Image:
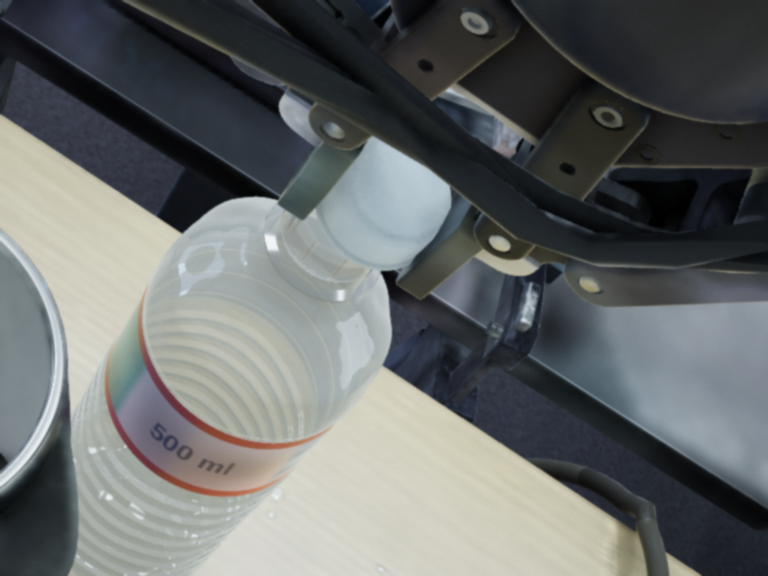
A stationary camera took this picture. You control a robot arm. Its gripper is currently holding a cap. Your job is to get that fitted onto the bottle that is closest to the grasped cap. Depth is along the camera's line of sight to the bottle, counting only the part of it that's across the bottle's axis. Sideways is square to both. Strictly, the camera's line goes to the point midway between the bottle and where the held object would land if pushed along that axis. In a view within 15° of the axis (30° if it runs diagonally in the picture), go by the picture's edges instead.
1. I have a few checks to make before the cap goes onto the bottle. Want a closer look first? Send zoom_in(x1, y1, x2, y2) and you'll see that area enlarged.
zoom_in(250, 120, 490, 360)
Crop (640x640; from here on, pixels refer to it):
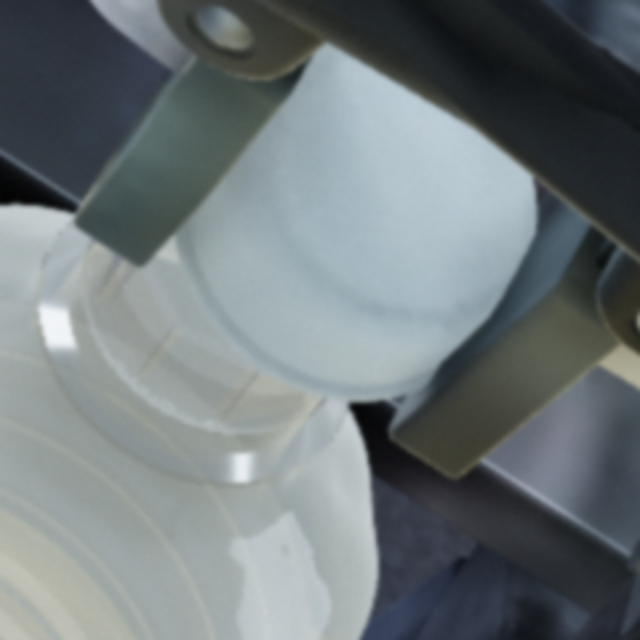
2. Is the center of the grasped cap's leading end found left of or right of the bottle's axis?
Right
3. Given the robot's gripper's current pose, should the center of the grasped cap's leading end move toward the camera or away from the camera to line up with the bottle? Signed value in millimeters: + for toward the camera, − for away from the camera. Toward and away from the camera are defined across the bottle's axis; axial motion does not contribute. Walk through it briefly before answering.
Bottom at x=336, y=238, bottle at x=247, y=268
Gap along the axis ≈ 16.9 mm
Pushed straight on, it lands at x=257, y=339
Its miss has a component of 50.9 px toward the camera
Scale that way ≈ 8.84 px/mm
Offset = 50.9 / 8.84 = 5.8 mm
=> -5.8
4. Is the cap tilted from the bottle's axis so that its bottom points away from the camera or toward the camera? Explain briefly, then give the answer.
Bottom at x=336, y=238
10 mm back along its center line: x=381, y=193
If it were straight, that would be at x=386, y=174
The difference has a component of 17.2 px toward the camera
At about 9.15 px/mm, that's 17.2 / 9.15 = 1.9 mm
Its tail end leans asin(1.9 / 10) = 11° that way, so its bottom points away from the camera
=> Away
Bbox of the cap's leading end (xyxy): [172, 78, 496, 402]
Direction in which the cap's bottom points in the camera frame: [-0.37, 0.31, 0.88]
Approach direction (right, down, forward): [-0.41, 0.48, 0.78]
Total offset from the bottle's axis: 7.3 mm
